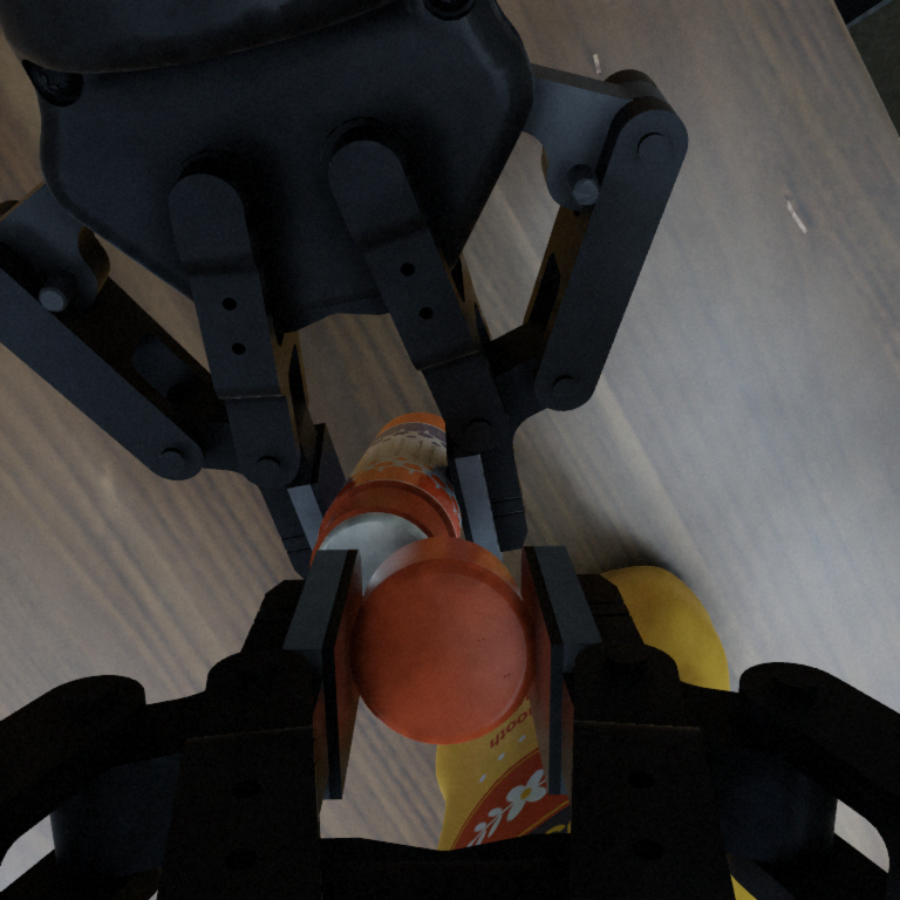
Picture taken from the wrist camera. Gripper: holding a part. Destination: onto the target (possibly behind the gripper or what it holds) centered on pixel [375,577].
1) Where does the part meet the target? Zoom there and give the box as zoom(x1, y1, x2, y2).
zoom(260, 370, 660, 770)
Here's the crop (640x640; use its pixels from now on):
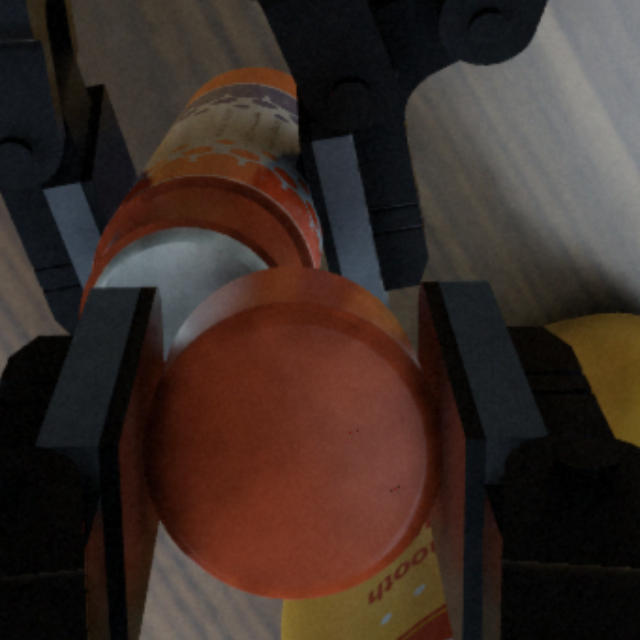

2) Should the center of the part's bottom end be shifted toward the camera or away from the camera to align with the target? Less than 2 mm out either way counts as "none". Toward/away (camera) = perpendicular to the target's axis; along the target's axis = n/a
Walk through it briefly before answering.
Leading end at (291, 395), target at (184, 332)
Gap along the axis ≈ 8.6 mm
Pushed straight on, it lands at (296, 366)
Its miss has a component of 1.4 px away from the camera
Scale that way ≈ 8.53 px/mm
Offset = 1.4 / 8.53 = 0.2 mm
Answer: none

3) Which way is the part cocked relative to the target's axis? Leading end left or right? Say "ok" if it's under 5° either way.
ok

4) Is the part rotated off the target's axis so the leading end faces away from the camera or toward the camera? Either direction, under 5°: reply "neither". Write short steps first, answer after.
If it were straight, the part would be seen about 22° from end-on
It's seen about 12° from end-on
Its tail end leans 22 - 12 = 10° toward the camera, so its leading end points away from the camera
Answer: Away
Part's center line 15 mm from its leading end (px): (292, 429)
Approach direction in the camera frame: [0.06, -0.20, 0.98]
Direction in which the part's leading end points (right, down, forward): [-0.02, -0.04, 1.00]
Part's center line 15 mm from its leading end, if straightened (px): (281, 454)
